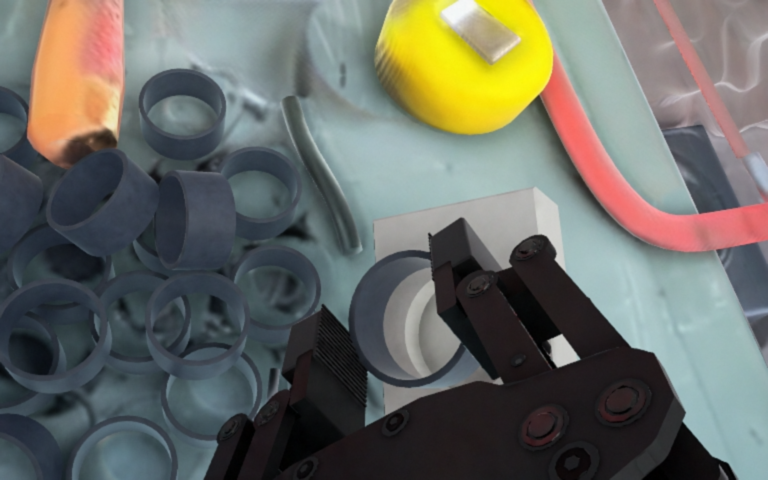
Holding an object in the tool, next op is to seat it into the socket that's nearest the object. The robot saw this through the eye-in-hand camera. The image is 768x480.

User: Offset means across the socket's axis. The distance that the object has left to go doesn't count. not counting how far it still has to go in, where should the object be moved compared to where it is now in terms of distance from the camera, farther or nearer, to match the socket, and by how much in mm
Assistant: farther, 3.1 mm
